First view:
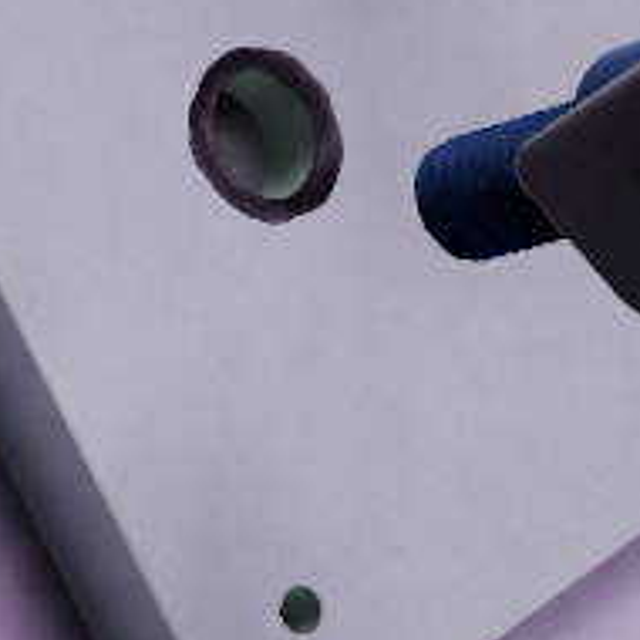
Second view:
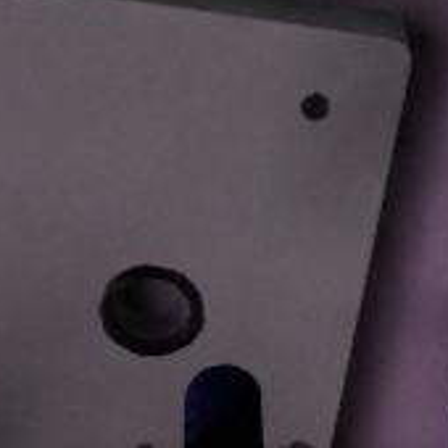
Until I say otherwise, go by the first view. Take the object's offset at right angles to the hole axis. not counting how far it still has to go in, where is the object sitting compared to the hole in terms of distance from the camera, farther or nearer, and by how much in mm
nearer, 6.0 mm
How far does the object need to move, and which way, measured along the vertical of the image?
7.9 mm toward the top
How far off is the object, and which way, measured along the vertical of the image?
7.9 mm toward the bottom
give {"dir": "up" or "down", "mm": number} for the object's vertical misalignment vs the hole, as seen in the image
{"dir": "down", "mm": 7.9}
